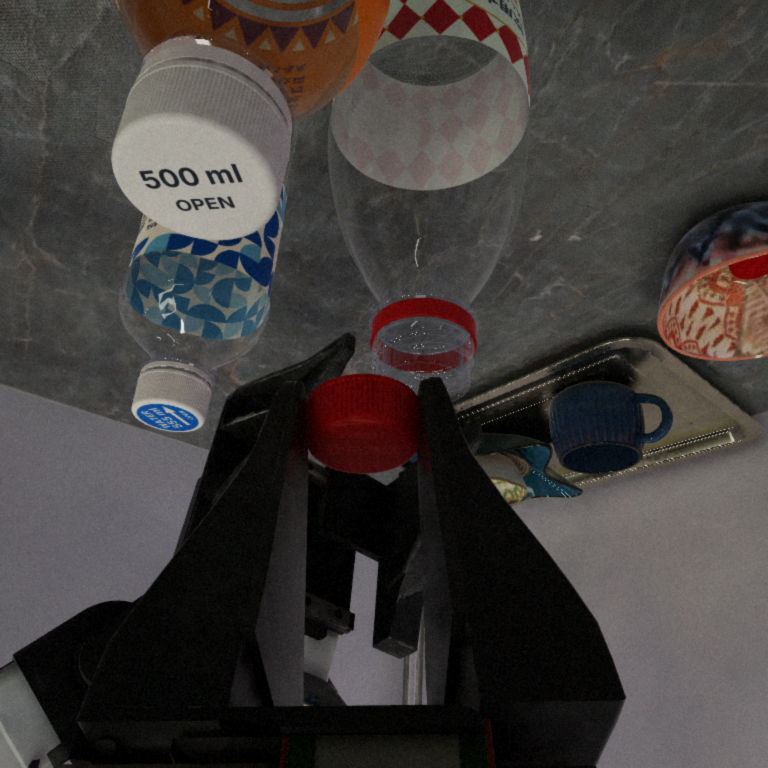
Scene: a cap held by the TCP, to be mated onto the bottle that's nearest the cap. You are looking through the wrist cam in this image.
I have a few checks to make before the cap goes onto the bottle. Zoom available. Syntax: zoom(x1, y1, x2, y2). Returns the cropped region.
zoom(230, 210, 550, 530)
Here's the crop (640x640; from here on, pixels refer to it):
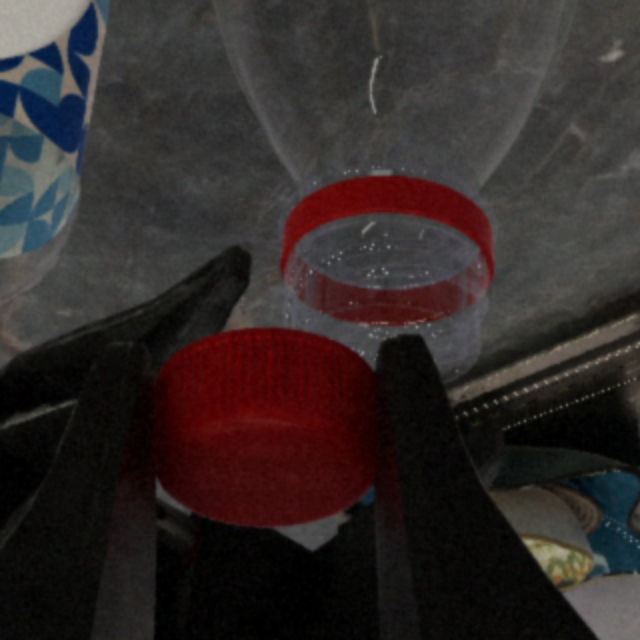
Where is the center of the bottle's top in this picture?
(384, 350)
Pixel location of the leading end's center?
(267, 393)
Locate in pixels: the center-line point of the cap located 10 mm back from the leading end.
(266, 461)
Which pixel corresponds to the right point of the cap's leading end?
(379, 394)
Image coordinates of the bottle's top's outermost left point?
(288, 345)
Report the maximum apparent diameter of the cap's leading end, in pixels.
224
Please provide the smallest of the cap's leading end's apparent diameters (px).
124
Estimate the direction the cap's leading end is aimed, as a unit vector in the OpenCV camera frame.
[-0.01, -0.81, 0.58]
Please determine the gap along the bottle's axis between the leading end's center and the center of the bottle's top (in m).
0.0056
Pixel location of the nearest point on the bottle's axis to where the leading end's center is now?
(383, 389)
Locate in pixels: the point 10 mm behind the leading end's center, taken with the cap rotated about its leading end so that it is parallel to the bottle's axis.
(261, 465)
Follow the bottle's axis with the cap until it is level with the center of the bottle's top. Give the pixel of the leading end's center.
(270, 355)
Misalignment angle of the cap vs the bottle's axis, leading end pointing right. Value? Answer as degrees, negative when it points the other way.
-3.3
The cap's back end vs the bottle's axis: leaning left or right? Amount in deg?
3.3° right
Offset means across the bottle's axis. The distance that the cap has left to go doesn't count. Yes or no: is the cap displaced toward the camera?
No
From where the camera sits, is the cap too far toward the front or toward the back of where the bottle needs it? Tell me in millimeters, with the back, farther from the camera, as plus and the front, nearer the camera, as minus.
+2.9 mm
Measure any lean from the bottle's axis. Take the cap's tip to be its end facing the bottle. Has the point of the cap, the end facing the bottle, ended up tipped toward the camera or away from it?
Away from it
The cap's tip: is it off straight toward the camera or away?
Away, by 6.1°.
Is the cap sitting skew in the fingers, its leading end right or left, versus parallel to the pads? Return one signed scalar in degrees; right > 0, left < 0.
-0.2
